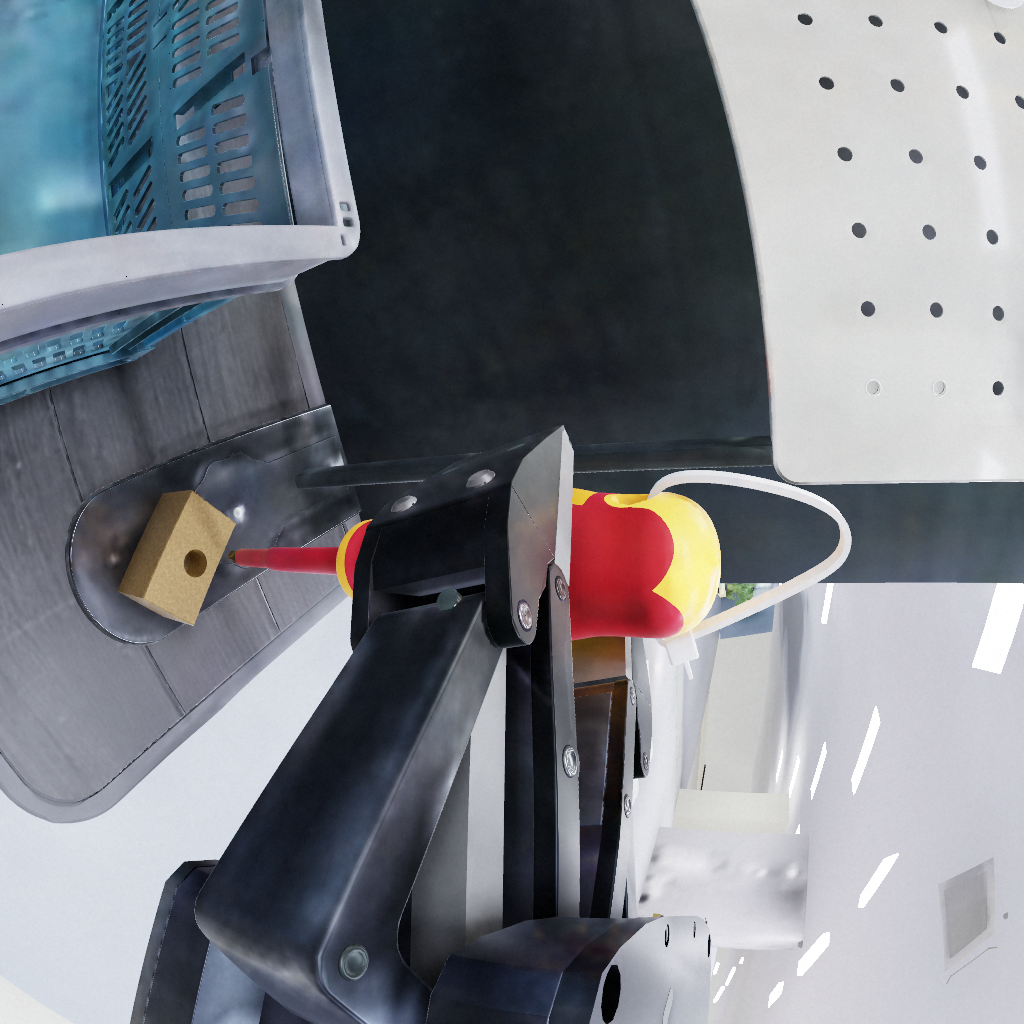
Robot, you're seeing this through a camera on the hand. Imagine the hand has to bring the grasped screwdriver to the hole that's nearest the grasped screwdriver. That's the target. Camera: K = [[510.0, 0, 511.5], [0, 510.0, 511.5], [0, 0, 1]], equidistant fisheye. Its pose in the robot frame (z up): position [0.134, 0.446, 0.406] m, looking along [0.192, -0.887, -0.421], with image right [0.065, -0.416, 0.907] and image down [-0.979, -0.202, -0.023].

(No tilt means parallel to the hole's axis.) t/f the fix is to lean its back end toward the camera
false
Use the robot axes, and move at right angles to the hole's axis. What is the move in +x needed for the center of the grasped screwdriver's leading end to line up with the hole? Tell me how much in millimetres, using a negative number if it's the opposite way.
-5.4
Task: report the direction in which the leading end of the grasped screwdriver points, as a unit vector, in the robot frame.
[0.01, -0.19, -0.98]
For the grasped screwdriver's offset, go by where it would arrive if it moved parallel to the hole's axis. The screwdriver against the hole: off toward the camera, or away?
away
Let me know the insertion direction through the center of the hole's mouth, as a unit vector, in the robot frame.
[0.00, 0.00, -1.00]
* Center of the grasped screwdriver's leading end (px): (228, 556)
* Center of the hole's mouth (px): (195, 563)
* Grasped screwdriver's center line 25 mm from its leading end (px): (250, 558)
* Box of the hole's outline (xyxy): [183, 549, 207, 577]
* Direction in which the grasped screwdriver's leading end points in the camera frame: [-0.81, 0.05, 0.58]
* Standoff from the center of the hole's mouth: 5.0 mm
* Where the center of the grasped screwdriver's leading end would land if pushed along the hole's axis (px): (223, 556)
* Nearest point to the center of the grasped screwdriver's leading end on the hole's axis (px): (200, 564)
